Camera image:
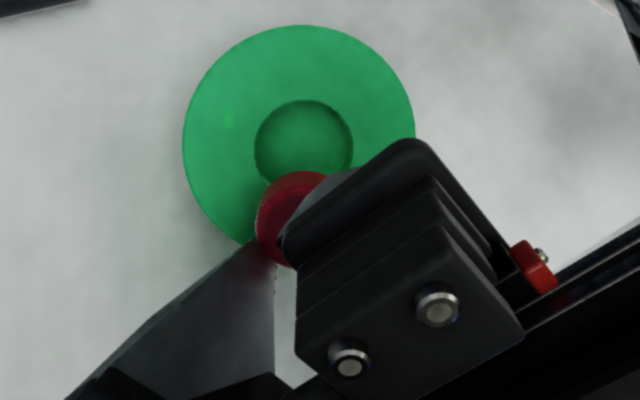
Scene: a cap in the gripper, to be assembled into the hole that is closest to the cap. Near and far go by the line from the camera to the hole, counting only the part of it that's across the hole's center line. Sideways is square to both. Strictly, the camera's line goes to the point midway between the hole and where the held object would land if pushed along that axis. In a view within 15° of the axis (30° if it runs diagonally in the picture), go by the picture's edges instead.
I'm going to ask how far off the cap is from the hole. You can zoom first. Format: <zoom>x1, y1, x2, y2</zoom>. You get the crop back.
<zoom>140, 0, 470, 330</zoom>
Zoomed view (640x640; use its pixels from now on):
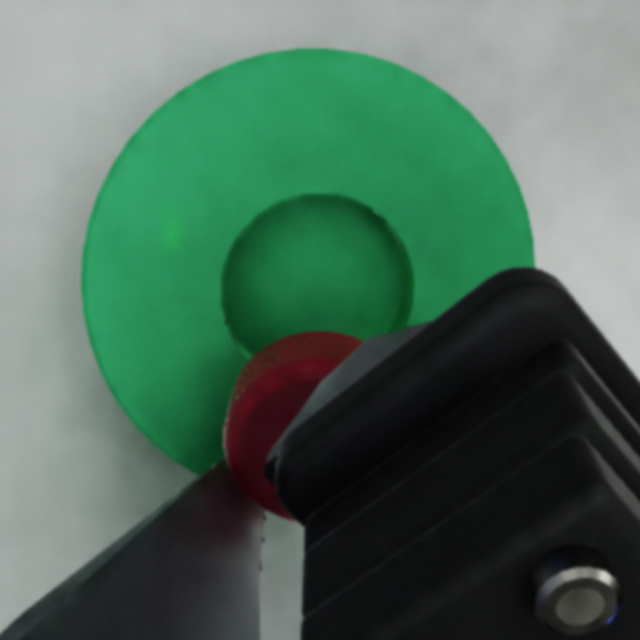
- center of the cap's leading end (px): (320, 414)
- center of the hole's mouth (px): (319, 292)
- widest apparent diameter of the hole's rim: 196 px
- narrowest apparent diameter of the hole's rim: 190 px
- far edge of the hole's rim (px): (363, 373)
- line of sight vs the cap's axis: 29°
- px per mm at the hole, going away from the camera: 5.7
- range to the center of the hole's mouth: 15.3 cm
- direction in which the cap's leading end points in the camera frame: [0.00, -0.46, 0.89]

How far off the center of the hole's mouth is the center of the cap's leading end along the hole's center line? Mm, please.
Can't tell exactly from nearly end-on: probably 0 to 12 mm. A side view would help.
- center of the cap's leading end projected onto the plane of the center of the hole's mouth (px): (314, 400)

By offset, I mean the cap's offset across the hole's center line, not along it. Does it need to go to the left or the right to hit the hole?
right

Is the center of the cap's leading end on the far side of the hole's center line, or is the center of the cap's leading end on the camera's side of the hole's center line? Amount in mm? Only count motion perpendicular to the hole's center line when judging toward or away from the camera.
far side, 16.5 mm

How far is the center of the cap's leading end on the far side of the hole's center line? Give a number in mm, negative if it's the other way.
16.5

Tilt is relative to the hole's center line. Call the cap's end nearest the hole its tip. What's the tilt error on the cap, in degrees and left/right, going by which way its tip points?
14° right

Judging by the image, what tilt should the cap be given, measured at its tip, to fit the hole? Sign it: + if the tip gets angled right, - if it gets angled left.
-14°

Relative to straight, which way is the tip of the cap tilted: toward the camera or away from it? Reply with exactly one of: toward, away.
toward

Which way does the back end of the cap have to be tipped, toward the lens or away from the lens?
Toward the lens
